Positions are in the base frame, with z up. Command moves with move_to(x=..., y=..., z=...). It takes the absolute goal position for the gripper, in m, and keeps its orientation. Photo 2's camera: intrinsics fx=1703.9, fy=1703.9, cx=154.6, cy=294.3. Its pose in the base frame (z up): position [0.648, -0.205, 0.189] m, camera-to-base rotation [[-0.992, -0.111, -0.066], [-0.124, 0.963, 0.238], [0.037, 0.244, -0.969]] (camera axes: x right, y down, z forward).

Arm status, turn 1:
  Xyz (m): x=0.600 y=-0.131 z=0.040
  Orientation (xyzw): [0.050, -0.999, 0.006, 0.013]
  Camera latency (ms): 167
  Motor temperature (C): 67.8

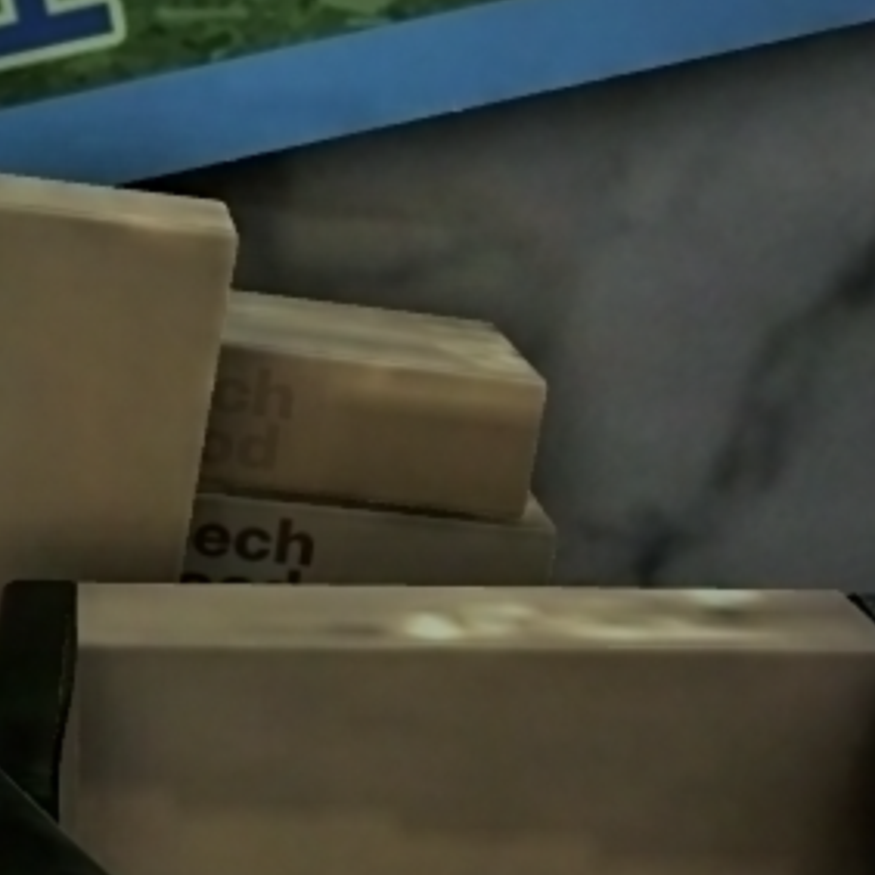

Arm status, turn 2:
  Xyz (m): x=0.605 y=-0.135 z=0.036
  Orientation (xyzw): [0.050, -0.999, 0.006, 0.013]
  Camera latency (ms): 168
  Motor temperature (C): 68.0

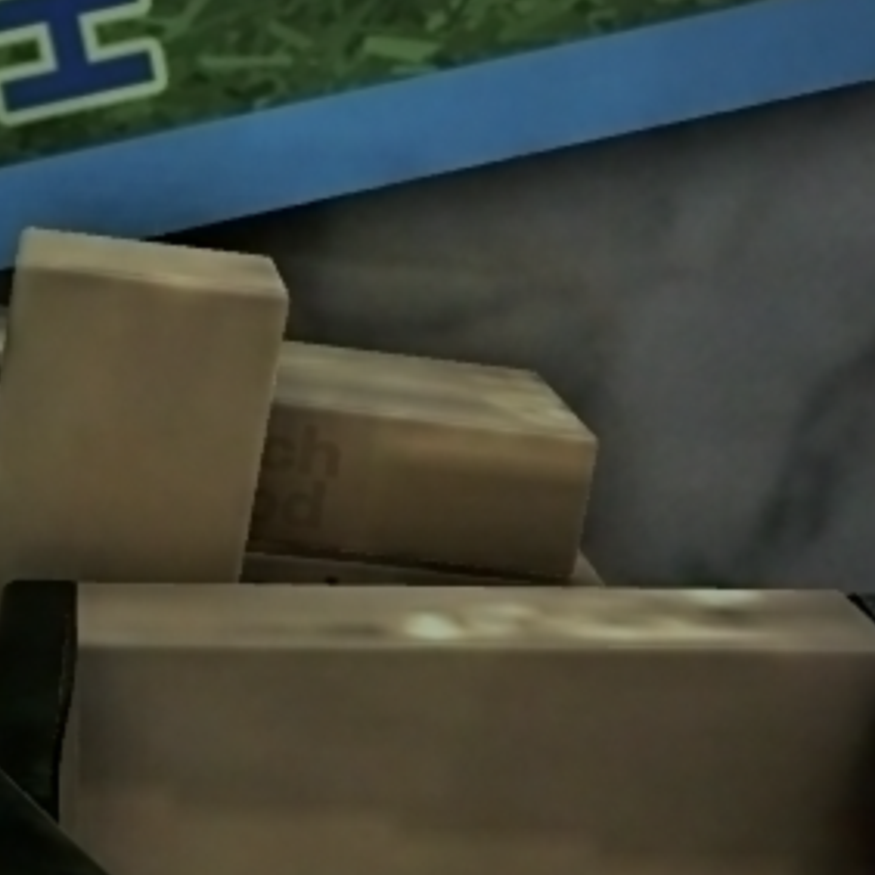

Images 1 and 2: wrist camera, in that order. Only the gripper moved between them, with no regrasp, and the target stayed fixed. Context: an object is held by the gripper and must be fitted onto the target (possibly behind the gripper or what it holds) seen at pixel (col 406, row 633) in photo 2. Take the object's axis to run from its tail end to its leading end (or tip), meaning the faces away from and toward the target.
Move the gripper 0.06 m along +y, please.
move_to(x=0.605, y=-0.075, z=0.036)
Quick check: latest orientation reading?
[0.050, -0.999, 0.006, 0.013]
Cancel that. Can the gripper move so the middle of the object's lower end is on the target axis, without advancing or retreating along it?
move_to(x=0.605, y=-0.135, z=0.036)
